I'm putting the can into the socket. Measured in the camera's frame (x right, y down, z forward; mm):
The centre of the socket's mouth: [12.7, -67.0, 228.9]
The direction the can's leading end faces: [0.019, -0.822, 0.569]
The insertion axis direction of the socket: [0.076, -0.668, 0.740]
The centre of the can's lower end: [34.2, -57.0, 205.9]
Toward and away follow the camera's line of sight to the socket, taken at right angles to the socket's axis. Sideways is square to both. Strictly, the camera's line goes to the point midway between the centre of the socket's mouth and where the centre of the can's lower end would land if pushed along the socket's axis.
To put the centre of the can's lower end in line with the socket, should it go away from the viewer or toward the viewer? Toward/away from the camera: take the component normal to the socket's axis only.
away
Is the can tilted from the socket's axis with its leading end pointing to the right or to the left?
left
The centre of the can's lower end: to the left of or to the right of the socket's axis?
right
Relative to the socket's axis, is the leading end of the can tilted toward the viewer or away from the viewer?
toward
